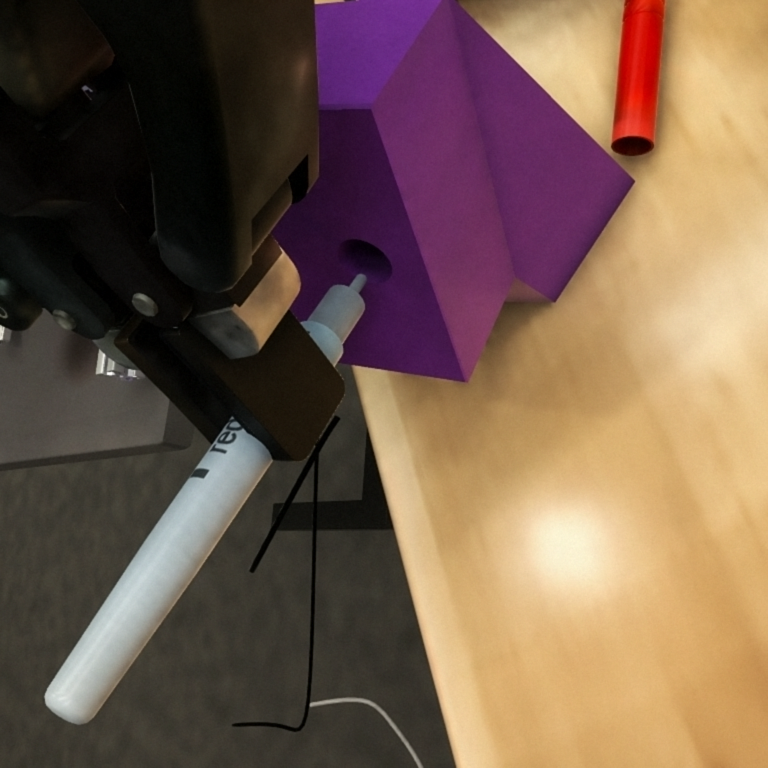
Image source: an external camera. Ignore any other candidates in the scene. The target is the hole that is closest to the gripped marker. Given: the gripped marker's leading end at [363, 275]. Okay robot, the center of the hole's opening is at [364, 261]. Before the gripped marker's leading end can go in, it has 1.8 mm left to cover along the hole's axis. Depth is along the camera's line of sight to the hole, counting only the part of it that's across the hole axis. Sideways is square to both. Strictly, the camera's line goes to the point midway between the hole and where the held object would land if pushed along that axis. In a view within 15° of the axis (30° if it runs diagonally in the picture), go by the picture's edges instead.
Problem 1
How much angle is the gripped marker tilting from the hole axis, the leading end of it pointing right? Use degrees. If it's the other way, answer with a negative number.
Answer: 3
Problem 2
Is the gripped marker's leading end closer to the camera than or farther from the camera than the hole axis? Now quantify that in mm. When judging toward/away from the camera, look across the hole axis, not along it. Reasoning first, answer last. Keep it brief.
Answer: Leading end at [363, 275], hole at [364, 261]
Gap along the axis ≈ 1.8 mm
Pushed straight in, it lands at [366, 270]
Its miss has a component of 6.2 px farther from the camera
Scale that way ≈ 2.58 px/mm
Offset = 6.2 / 2.58 = 2.4 mm
So: farther, 2.4 mm
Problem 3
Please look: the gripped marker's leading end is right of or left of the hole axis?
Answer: right
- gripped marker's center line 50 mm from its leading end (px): [254, 434]
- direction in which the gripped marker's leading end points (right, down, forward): [0.42, -0.70, 0.58]
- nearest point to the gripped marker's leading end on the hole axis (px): [361, 267]
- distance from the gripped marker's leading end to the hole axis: 2.8 mm
